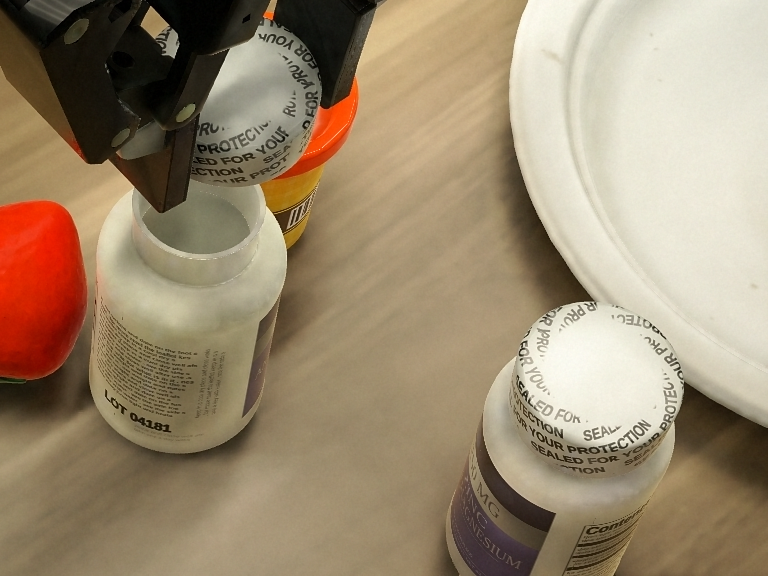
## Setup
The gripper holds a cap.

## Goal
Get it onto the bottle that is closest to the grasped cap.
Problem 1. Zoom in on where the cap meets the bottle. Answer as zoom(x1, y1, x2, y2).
zoom(110, 0, 410, 300)
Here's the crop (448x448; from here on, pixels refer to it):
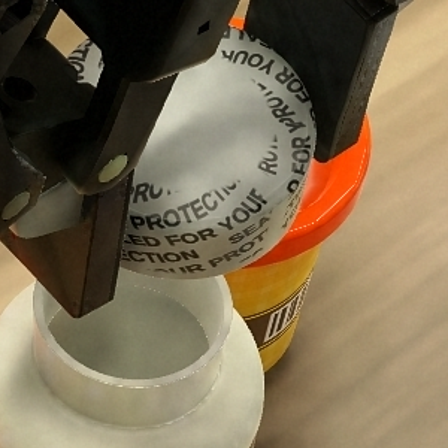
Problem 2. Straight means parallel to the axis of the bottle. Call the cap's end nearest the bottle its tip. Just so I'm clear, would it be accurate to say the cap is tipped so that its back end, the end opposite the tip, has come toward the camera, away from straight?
Yes
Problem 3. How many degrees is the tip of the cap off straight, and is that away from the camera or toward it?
1.5°, away from the camera
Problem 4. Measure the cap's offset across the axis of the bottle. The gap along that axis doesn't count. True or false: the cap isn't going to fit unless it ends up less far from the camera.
True
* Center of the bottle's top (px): (133, 304)
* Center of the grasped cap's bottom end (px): (175, 180)
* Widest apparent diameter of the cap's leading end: 254 px
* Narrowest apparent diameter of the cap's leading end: 205 px
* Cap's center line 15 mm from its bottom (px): (183, 120)
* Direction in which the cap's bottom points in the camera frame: [-0.14, 0.52, 0.84]
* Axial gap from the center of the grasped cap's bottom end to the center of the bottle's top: 31.2 mm
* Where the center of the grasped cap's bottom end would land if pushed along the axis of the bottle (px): (158, 299)
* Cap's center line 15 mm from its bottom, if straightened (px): (184, 118)
